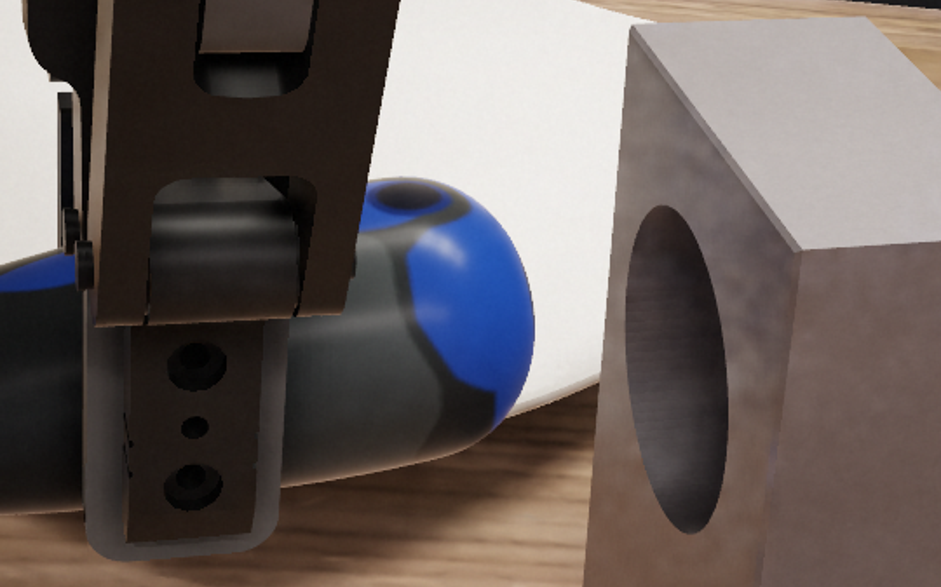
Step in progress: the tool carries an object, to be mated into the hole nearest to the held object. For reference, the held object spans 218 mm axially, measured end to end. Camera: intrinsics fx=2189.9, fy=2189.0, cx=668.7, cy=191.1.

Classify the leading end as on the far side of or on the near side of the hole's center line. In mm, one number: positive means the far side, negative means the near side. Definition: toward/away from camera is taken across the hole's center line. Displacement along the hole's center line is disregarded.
6.0
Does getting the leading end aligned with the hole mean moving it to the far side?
No
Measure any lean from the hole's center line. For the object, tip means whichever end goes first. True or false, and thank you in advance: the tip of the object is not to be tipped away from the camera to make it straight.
False
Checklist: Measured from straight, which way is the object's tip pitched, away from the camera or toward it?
The tip is pitched 2° toward the camera.
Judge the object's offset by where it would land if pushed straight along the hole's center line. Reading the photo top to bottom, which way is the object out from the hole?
Toward the top
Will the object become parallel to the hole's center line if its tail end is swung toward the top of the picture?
Yes
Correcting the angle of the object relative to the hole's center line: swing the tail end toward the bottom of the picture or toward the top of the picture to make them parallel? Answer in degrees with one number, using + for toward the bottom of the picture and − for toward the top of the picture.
-6
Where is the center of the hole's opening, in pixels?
(672, 368)
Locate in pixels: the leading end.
(528, 296)
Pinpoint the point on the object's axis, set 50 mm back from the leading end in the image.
(135, 367)
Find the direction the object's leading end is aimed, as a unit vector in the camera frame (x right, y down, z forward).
[0.95, -0.16, 0.26]
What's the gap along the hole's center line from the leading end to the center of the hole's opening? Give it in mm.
17.0 mm
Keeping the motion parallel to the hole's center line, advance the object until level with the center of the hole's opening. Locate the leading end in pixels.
(653, 287)
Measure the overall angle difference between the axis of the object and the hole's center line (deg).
7 deg
